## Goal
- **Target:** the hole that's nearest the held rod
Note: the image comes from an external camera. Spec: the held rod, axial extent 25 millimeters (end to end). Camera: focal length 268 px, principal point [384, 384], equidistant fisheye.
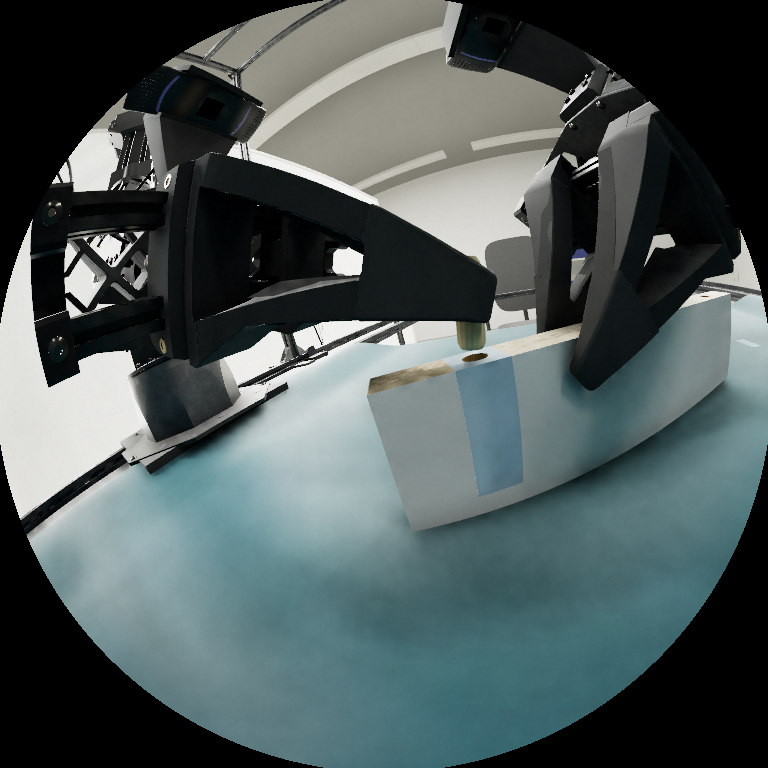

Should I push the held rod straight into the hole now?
No. Swing the held rod's top 8° to the left, pivoting on its lower end. Shift the held rod 3.8 mm away from the viewer. Then slide it straight in.
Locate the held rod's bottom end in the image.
[471, 347]
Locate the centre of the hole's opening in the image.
[475, 357]
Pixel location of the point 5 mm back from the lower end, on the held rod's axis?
[471, 330]
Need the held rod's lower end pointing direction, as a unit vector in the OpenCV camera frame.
[0.13, 0.93, 0.34]
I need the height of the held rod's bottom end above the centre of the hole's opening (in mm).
3.8 mm
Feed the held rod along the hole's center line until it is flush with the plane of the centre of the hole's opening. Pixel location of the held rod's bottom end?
[474, 361]
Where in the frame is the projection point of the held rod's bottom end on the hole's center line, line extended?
[472, 344]
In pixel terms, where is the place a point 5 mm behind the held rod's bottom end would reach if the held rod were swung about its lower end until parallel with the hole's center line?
[468, 330]
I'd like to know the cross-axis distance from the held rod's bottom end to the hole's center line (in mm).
3.8 mm
